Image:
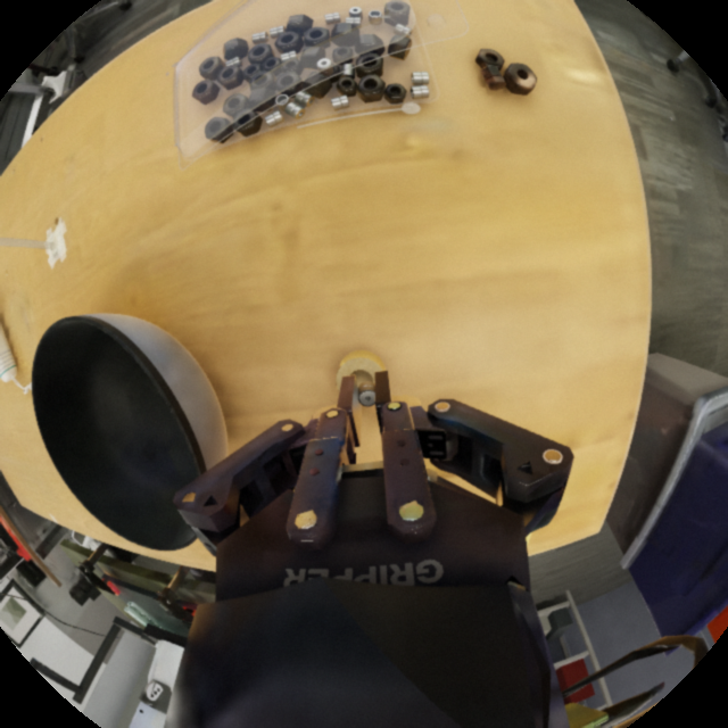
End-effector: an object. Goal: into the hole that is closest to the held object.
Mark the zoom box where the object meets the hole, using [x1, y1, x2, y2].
[280, 330, 400, 450]
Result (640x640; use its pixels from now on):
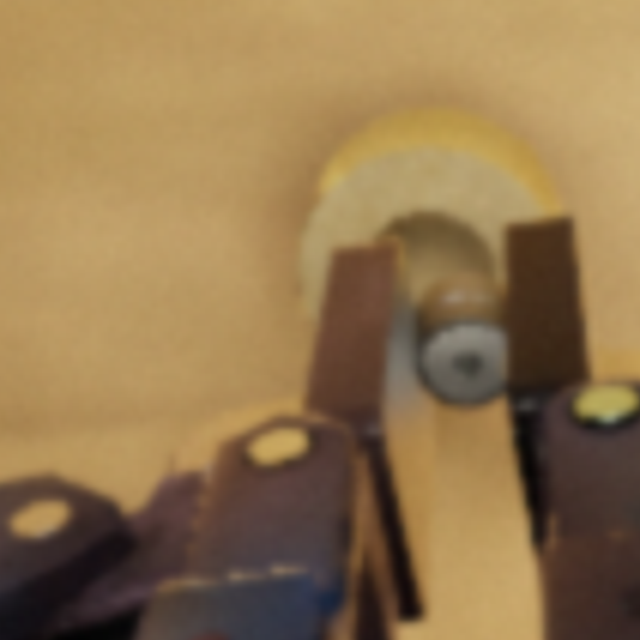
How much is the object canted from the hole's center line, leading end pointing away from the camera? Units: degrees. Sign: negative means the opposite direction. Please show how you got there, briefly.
Leading end at (466, 316)
10 mm back along its center line: (467, 363)
If it were straight, that would be at (462, 357)
The difference has a component of 5.4 px further from the camera
At about 9.29 px/mm, that's 5.4 / 9.29 = 0.6 mm
Its back end leans asin(0.6 / 10) = 3° that way, so its leading end points nearer to the camera
Answer: -3
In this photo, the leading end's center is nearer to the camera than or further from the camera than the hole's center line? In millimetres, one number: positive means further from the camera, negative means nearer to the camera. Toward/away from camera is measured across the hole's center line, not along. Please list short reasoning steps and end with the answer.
Leading end at (466, 316), hole at (429, 273)
Gap along the axis ≈ 22.8 mm
Pushed straight in, it lands at (475, 238)
Its miss has a component of 41.1 px nearer to the camera
Scale that way ≈ 7.99 px/mm
Offset = 41.1 / 7.99 = 5.1 mm
Answer: -5.1
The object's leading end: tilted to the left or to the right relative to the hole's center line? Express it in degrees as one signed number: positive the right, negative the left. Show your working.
Leading end at (466, 316)
10 mm back along its center line: (467, 363)
If it were straight, that would be at (462, 357)
The difference has a component of 6.6 px to the right
At about 10.27 px/mm, that's 6.6 / 10.27 = 0.6 mm
Its back end leans asin(0.6 / 10) = 3° that way, so its leading end points to the left
Answer: -3
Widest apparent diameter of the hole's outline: 131 px
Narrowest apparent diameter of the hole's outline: 120 px
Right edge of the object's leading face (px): (517, 322)
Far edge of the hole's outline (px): (421, 332)
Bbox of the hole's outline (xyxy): [364, 211, 494, 332]
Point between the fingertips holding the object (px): (467, 320)
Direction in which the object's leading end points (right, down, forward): [0.00, -0.38, 0.92]
